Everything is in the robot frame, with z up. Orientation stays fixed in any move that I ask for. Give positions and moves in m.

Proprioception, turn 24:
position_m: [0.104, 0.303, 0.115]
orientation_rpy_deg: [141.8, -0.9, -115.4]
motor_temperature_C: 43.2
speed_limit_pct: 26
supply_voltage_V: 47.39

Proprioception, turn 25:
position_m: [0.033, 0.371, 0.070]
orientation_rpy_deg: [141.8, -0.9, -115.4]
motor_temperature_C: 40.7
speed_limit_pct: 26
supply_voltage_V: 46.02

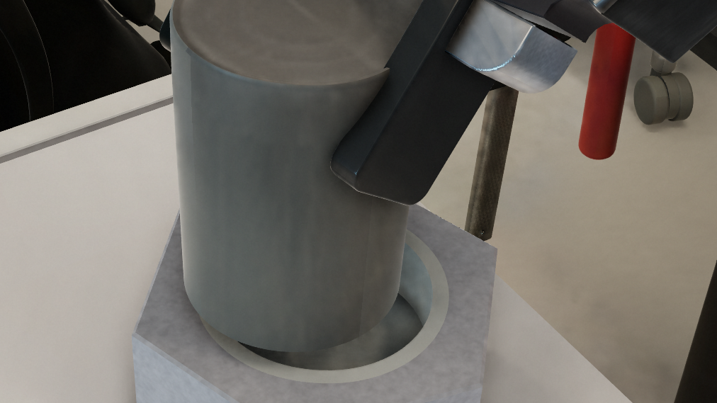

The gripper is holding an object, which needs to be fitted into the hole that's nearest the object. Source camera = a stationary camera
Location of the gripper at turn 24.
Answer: [0.104, 0.303, 0.115]
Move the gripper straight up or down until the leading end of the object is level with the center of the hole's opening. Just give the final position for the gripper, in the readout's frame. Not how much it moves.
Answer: [0.033, 0.371, 0.066]
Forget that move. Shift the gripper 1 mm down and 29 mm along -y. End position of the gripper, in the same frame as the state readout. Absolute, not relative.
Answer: [0.033, 0.342, 0.069]
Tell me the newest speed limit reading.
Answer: 26%
